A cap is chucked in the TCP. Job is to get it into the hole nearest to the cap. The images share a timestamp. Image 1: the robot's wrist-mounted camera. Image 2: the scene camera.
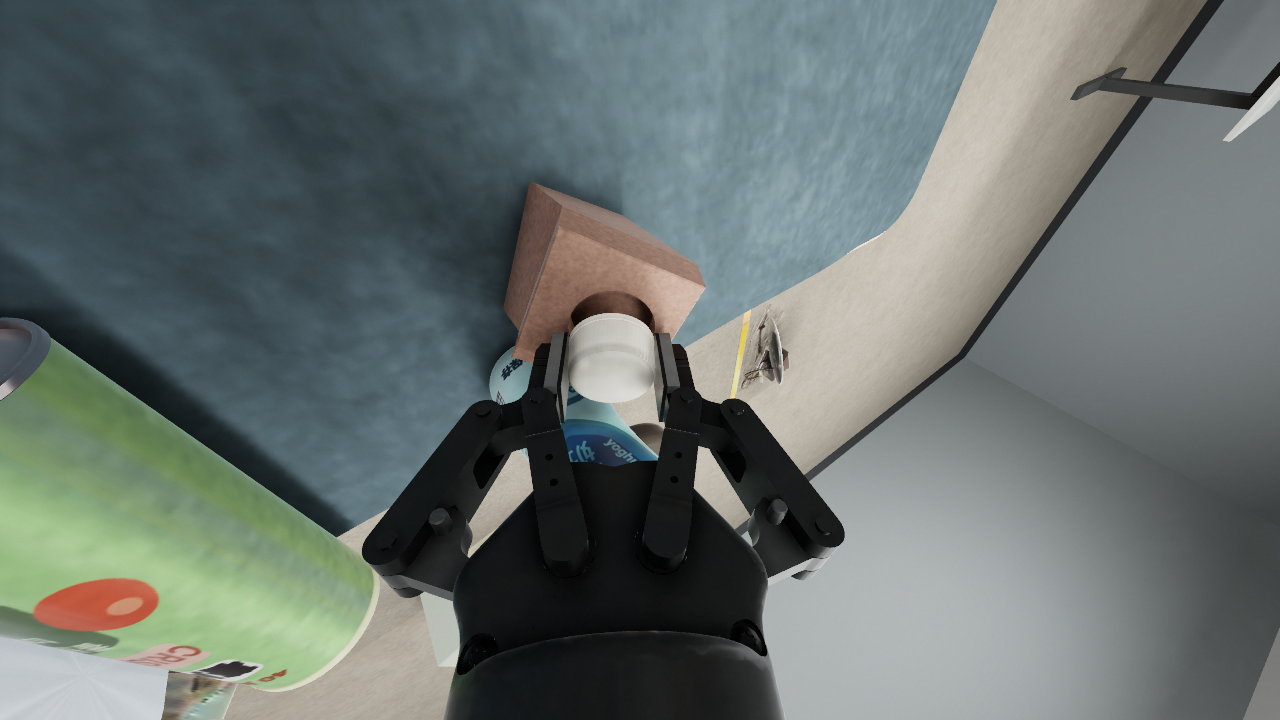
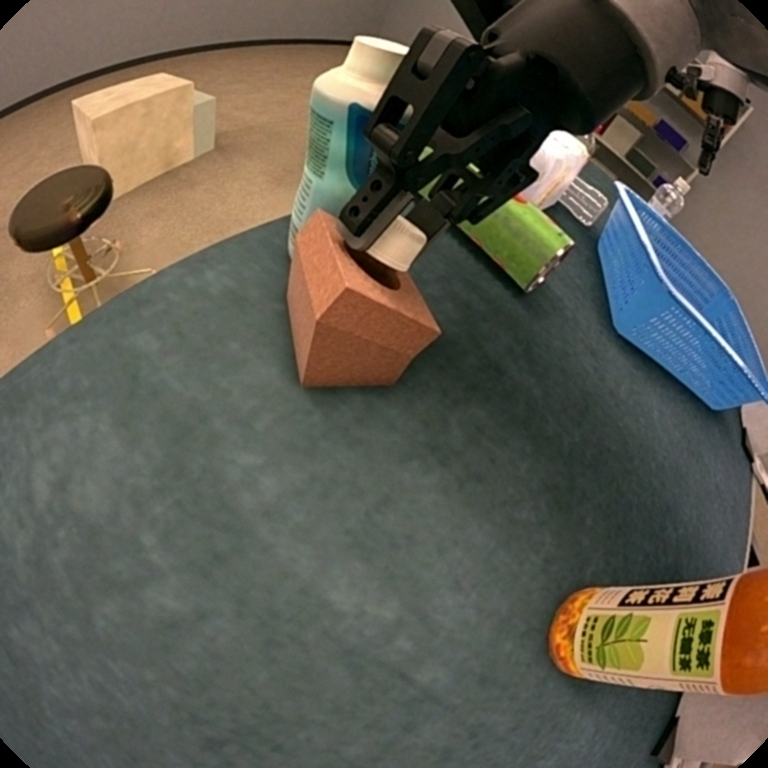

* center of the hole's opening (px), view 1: (612,328)
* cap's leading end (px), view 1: (611,344)
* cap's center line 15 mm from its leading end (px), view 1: (611,368)
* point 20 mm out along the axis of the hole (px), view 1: (612,355)
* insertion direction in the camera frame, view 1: [-0.06, -0.64, 0.77]
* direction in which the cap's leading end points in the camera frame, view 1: [-0.05, -0.76, 0.65]
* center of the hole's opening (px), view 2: (372,263)
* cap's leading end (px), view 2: (376,249)
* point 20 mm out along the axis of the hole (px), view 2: (397,237)
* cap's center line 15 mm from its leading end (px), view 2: (391,227)
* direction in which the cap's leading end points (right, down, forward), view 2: [-0.56, 0.69, 0.45]
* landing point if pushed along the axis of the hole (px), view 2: (368,257)
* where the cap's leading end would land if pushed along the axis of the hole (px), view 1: (611,336)
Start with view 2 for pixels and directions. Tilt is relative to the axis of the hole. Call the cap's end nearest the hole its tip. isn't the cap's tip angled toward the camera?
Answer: yes
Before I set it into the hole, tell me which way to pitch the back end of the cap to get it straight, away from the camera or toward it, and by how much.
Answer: Toward the camera by 5.0°
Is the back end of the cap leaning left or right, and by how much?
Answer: Left, 8.3°
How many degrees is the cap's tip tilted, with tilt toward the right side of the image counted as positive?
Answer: 8.3°
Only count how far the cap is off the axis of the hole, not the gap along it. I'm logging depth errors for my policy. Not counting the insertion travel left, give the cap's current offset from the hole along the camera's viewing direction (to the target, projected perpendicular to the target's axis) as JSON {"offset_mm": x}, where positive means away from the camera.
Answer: {"offset_mm": 2.4}
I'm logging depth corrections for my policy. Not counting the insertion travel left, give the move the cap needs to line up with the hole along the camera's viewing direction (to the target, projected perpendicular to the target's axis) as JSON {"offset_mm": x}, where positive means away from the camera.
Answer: {"offset_mm": -2.4}
